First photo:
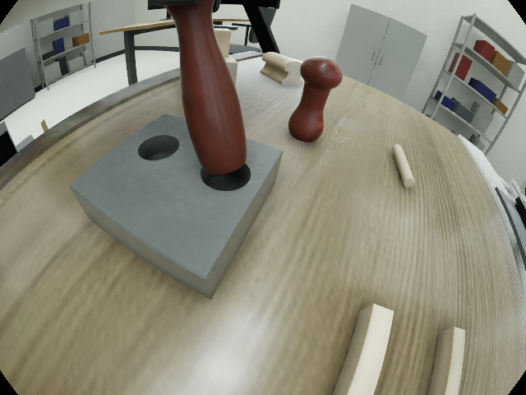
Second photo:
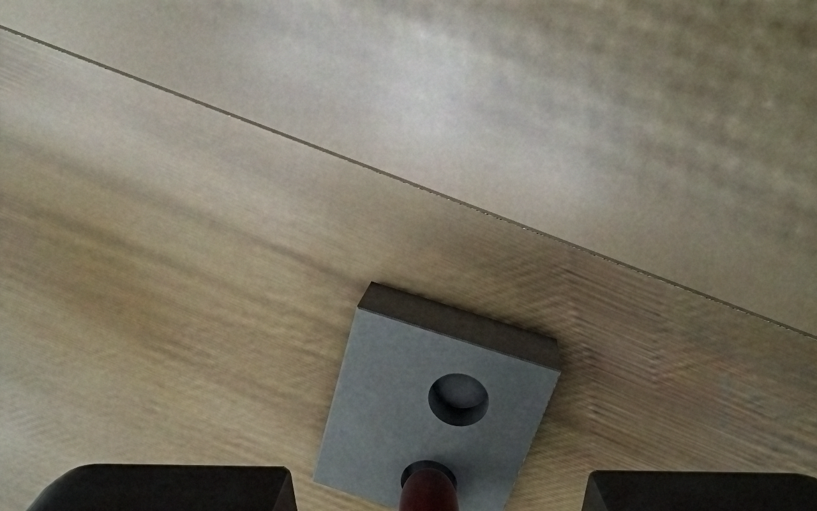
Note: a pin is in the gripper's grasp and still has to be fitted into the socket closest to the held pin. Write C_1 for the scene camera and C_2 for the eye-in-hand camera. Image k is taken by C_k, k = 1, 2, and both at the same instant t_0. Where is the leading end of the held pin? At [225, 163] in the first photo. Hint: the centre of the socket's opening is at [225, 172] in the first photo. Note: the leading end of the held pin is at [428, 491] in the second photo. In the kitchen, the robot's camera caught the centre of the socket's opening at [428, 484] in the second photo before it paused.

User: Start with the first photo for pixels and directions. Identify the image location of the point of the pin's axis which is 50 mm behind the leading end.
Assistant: [194, 24]
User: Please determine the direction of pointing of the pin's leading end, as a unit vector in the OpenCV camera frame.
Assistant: [0.12, 0.78, 0.62]
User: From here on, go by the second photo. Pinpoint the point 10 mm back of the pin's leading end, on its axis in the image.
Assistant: [428, 505]
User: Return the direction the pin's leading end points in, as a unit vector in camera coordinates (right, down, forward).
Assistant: [0.02, -0.05, 1.00]
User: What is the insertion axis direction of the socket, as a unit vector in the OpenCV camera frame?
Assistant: [0.16, -0.32, 0.93]
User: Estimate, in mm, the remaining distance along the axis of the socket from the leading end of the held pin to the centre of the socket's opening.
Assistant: 4 mm
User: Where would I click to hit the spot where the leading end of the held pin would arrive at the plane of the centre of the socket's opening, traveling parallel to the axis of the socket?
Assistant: [429, 483]
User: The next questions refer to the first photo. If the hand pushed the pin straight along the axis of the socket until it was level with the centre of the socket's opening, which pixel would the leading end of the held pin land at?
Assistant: [224, 171]
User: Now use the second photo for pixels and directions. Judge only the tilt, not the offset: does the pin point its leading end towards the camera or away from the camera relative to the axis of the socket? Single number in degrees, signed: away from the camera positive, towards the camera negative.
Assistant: +18
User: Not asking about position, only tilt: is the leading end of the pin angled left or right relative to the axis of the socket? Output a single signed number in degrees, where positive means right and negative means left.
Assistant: -5
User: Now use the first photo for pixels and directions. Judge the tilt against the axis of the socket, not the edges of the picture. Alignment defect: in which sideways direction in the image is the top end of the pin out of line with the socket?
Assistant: Left
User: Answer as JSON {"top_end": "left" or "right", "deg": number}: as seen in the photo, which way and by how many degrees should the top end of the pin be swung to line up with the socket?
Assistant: {"top_end": "right", "deg": 14}
